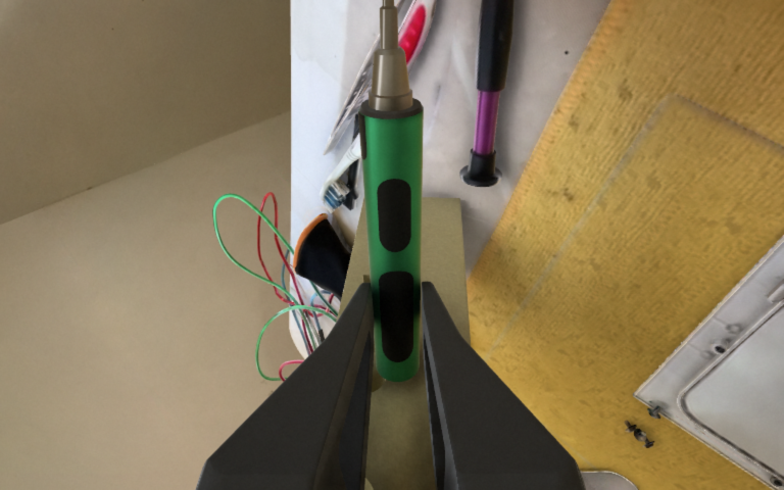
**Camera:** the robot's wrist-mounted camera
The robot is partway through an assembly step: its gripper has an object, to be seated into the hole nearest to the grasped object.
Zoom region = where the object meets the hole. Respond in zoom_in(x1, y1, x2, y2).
zoom_in(310, 230, 490, 410)
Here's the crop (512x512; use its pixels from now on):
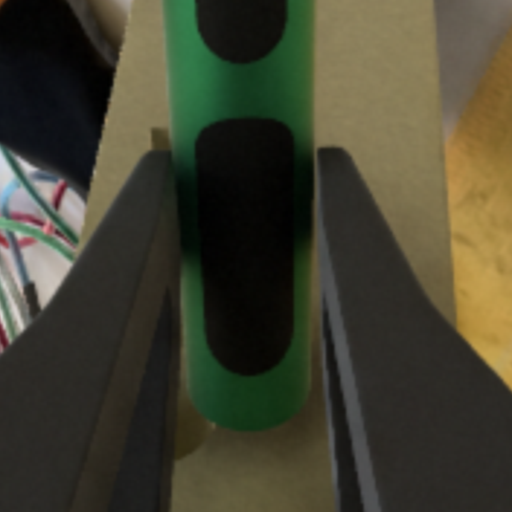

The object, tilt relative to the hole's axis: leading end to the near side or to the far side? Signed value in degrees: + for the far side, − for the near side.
-5

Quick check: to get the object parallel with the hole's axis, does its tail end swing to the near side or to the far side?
Near side
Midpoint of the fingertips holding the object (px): x=247, y=187
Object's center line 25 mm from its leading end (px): x=245, y=244
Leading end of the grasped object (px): x=249, y=385
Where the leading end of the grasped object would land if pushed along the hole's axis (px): x=249, y=398
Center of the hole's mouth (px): x=150, y=402
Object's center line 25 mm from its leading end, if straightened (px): x=245, y=258
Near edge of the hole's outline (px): x=152, y=466
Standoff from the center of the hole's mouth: 3 mm

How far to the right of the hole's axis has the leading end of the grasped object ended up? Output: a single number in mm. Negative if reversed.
13

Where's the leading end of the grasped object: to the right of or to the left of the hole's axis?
Right
